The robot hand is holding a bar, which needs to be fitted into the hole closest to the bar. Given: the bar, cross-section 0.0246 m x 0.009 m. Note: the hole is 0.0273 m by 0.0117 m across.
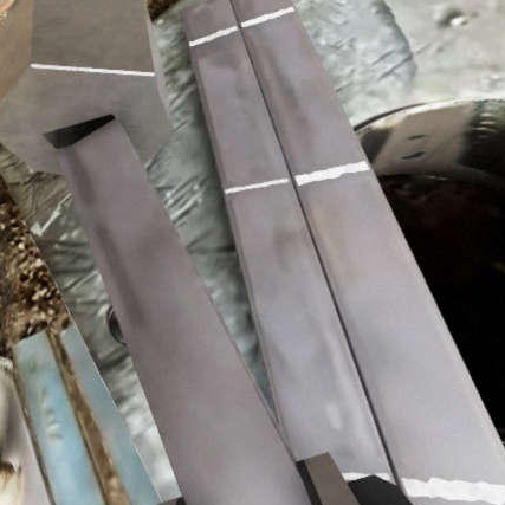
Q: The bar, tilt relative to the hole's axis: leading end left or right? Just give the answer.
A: left

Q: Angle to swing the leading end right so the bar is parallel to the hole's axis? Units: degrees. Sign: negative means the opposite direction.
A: 17.0

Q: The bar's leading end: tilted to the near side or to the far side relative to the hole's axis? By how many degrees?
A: far side, 4.7°

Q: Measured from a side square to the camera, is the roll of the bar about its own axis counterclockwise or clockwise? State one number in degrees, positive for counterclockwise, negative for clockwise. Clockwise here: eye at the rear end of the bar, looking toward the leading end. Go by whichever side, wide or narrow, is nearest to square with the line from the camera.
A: 12.3
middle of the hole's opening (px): (82, 132)
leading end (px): (90, 141)
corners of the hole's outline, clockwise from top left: (41, 133), (112, 113), (123, 131), (56, 149)
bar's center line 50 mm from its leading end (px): (149, 274)
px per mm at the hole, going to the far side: 1.6
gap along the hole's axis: 4.2 mm
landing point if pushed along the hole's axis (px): (90, 131)
